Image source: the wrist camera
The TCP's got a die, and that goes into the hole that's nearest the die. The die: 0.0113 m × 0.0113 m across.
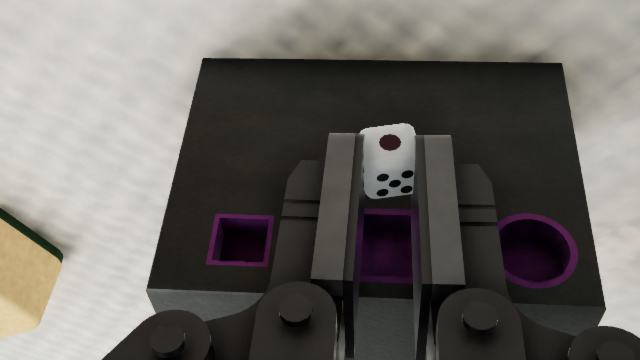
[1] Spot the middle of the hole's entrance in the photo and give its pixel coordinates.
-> [384, 244]
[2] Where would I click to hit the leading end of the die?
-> [388, 178]
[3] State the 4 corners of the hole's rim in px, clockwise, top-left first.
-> [349, 213], [420, 215], [421, 277], [345, 274]
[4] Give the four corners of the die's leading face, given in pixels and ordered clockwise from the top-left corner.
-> [357, 161], [410, 154], [421, 196], [366, 204]
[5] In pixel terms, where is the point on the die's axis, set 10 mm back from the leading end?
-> [389, 146]
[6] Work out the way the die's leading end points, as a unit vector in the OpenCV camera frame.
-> [0.05, 0.61, 0.79]
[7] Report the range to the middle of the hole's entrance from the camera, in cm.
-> 16.3 cm
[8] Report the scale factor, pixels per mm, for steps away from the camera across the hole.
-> 3.9
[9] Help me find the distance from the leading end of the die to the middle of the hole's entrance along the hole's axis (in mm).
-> 15.6 mm
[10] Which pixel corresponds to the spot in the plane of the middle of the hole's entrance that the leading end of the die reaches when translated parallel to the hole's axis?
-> [387, 223]
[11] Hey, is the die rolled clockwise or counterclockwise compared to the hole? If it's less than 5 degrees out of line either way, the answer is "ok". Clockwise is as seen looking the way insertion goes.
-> Counterclockwise
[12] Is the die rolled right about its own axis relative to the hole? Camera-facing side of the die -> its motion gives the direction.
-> Yes
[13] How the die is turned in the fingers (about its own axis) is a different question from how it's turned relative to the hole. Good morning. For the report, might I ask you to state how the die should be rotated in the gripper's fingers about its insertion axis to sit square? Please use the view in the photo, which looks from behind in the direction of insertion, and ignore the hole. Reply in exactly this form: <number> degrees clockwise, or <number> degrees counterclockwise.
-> 11 degrees clockwise
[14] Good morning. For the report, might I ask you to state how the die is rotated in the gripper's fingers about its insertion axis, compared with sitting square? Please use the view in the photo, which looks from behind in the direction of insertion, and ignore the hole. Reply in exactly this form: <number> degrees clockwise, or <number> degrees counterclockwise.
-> 11 degrees counterclockwise
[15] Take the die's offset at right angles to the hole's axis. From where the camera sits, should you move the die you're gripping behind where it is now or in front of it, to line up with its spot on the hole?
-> In front
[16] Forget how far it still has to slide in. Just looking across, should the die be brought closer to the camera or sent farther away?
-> closer
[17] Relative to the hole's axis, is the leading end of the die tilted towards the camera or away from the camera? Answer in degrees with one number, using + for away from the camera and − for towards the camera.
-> 0
